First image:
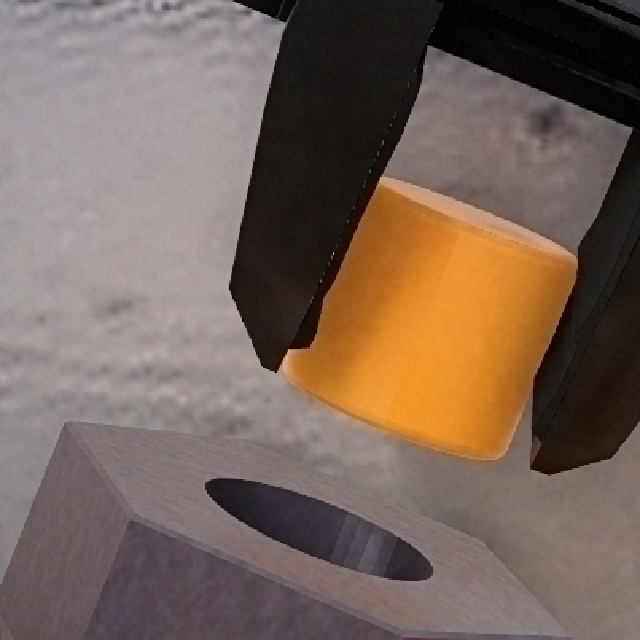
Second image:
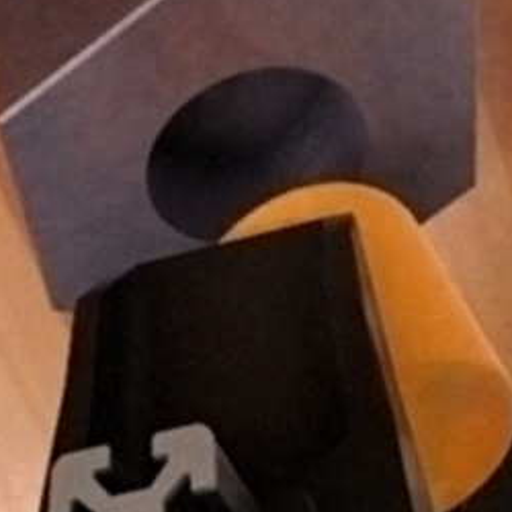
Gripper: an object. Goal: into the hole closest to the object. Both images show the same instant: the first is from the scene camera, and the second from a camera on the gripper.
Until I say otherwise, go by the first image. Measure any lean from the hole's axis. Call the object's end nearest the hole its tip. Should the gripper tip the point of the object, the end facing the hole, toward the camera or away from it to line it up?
Away from it
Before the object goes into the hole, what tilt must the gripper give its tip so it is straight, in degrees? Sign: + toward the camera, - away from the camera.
-3°
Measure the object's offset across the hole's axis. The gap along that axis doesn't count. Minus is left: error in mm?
2.8 mm
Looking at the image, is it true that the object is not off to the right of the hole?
No
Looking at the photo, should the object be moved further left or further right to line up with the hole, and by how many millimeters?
Further left, 2.8 mm
